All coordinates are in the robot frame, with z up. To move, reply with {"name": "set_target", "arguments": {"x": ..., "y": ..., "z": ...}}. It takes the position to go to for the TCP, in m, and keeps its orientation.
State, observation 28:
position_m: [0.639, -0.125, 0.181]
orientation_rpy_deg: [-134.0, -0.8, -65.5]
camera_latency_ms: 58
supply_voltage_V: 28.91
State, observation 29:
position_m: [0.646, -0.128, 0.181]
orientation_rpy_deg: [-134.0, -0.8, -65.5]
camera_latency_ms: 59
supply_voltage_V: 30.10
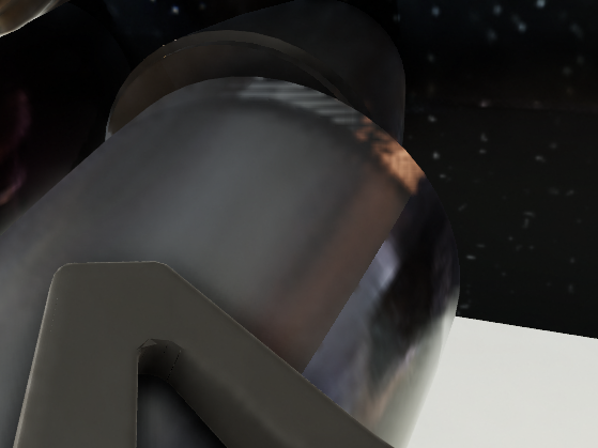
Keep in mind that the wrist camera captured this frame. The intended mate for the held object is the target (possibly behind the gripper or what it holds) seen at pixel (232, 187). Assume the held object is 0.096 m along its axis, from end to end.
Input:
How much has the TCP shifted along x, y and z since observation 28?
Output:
[0.007, -0.003, 0.000]

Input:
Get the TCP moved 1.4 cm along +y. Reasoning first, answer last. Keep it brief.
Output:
Now at [0.646, -0.128, 0.181]
Move by [0.000, 0.014, 0.000]
x: 0.646 + 0.000 = 0.646
y: -0.128 + 0.014 = -0.114
z: 0.181 + 0.000 = 0.181
=> {"name": "set_target", "arguments": {"x": 0.646, "y": -0.114, "z": 0.181}}

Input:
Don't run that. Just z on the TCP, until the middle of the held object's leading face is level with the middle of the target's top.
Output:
{"name": "set_target", "arguments": {"x": 0.646, "y": -0.128, "z": 0.155}}
